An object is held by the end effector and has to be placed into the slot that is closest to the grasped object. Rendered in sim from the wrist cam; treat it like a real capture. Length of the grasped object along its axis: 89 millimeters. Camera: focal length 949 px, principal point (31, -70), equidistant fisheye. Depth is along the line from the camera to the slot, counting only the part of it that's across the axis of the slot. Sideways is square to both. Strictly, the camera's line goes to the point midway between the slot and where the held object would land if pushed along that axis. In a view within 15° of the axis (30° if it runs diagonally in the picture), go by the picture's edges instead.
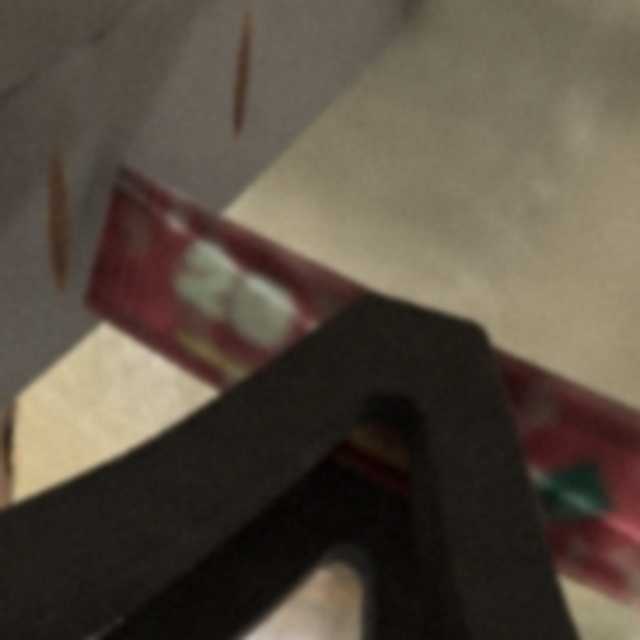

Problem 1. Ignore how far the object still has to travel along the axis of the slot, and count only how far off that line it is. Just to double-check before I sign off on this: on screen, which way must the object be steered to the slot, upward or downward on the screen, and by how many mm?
Downward, 1.5 mm
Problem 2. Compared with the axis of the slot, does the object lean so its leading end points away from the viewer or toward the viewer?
Toward
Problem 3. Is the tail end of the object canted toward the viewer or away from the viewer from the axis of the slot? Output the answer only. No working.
Away
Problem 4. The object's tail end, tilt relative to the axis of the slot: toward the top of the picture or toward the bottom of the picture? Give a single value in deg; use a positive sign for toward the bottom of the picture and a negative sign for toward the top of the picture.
0.1
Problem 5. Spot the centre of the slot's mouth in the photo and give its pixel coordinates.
(58, 227)
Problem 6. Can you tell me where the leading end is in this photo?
(98, 237)
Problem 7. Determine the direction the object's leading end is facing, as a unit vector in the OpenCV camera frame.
[-0.74, -0.29, 0.61]
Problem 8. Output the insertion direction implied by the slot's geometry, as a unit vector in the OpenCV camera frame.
[-0.72, -0.28, 0.64]
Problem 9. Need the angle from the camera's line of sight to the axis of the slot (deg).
60.1°
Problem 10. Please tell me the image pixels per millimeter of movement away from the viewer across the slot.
3.7
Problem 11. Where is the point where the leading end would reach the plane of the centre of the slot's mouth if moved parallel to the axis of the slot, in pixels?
(64, 218)
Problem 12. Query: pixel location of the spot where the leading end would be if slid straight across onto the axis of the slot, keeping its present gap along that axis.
(92, 247)
